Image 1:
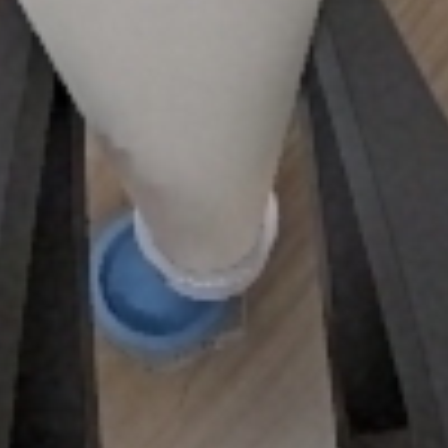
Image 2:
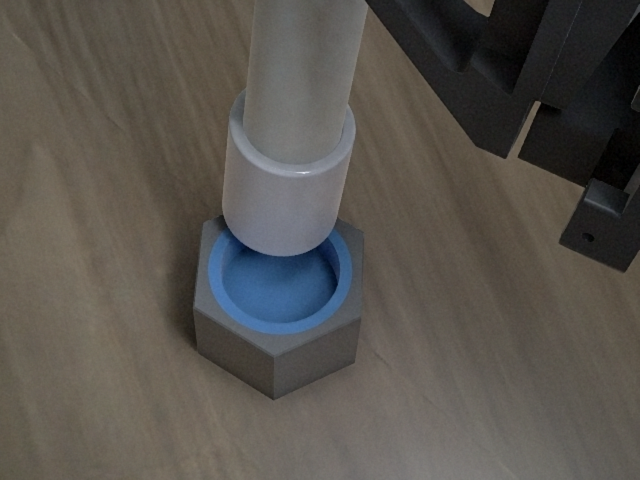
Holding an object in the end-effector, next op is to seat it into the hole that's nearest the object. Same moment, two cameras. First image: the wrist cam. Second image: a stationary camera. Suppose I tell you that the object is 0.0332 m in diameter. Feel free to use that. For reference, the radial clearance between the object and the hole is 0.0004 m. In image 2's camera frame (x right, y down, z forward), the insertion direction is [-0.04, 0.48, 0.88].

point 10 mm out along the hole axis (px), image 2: (280, 252)
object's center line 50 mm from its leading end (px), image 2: (295, 104)
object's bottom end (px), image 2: (279, 208)
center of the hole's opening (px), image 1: (157, 276)

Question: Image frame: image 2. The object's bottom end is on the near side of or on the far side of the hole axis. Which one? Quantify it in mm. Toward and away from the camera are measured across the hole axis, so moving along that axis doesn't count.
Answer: far side, 17.6 mm

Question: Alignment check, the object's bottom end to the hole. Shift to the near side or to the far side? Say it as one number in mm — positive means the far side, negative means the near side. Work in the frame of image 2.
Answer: -17.6

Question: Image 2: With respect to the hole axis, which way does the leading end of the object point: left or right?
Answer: left

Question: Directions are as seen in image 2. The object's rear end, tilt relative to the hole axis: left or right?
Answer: right
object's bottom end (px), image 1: (209, 241)

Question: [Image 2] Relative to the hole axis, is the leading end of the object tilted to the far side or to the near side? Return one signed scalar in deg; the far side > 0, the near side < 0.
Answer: -3

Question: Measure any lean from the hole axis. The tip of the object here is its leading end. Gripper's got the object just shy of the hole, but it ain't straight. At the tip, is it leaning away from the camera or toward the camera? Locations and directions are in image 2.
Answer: Toward
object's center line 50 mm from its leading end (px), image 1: (204, 208)
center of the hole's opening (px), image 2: (280, 268)
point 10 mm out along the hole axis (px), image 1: (151, 271)
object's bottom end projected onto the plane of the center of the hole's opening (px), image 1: (210, 244)
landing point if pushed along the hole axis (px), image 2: (279, 214)
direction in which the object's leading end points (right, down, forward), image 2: [-0.11, 0.51, 0.85]

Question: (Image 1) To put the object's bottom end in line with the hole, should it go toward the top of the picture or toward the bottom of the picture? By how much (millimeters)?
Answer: down, 9.1 mm

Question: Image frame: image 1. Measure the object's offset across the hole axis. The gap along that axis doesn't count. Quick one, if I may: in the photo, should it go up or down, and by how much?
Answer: Down, 9.1 mm
